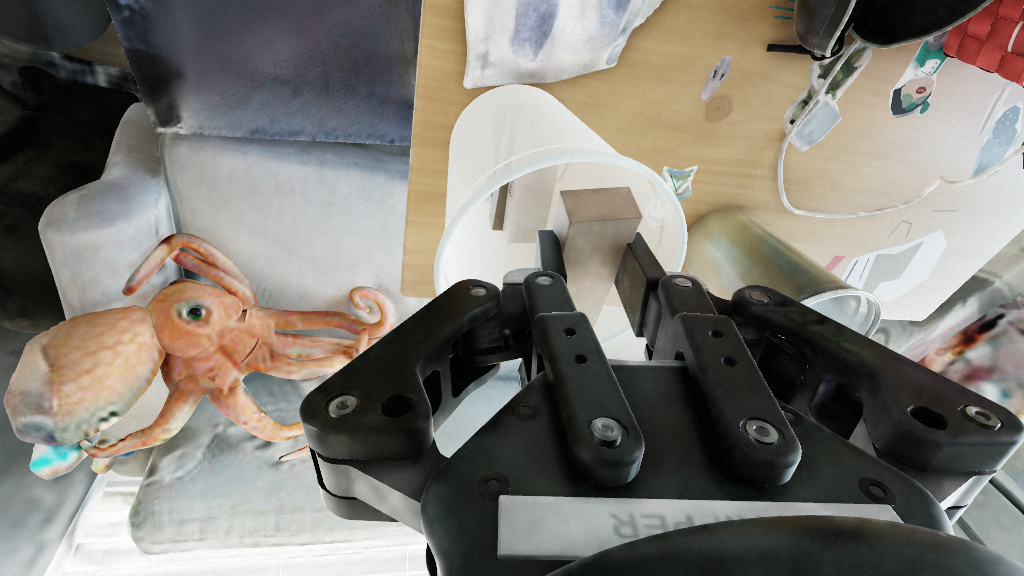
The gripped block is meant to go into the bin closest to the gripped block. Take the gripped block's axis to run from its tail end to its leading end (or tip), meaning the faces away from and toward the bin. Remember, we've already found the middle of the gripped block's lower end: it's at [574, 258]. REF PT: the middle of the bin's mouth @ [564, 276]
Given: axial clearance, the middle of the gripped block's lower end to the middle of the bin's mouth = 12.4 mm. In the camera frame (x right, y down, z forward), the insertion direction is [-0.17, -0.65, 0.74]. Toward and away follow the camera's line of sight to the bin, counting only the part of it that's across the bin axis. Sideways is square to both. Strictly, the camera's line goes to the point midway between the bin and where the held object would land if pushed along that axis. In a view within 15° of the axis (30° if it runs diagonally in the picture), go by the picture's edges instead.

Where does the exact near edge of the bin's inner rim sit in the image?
[519, 176]
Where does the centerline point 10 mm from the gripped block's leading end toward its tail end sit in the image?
[580, 277]
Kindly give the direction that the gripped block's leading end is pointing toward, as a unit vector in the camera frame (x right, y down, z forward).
[-0.16, -0.81, 0.56]
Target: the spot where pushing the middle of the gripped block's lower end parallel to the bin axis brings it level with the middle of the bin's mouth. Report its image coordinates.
[566, 240]
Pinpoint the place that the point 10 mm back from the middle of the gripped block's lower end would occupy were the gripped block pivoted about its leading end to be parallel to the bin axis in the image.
[581, 273]
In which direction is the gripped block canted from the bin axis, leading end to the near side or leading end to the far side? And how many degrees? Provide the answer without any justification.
near side, 12.8 degrees
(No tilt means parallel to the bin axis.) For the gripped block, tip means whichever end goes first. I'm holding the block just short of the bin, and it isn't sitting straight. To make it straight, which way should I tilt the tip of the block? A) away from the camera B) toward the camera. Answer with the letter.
A
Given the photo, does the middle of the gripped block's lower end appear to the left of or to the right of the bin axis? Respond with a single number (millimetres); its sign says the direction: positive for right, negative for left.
+7.2
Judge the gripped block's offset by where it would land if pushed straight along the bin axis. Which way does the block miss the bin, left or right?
right
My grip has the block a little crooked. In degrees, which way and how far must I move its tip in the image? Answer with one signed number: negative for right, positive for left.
5.7°
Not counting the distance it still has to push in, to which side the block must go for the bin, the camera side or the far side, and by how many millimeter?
To the far side, 18.5 mm.
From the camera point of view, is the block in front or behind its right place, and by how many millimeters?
In front, 18.5 mm
